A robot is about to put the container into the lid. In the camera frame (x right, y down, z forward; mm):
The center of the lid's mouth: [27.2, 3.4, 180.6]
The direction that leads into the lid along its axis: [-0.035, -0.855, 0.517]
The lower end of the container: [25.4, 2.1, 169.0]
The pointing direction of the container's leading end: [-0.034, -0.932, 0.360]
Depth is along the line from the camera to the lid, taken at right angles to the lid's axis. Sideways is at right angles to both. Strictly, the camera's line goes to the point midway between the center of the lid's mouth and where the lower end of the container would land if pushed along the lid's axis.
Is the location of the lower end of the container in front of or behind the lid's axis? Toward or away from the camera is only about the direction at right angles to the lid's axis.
In front

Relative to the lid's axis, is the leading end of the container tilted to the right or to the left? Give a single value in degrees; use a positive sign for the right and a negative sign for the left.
+1.9

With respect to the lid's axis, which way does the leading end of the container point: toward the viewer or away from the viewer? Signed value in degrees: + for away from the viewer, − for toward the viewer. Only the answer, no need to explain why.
-9.9
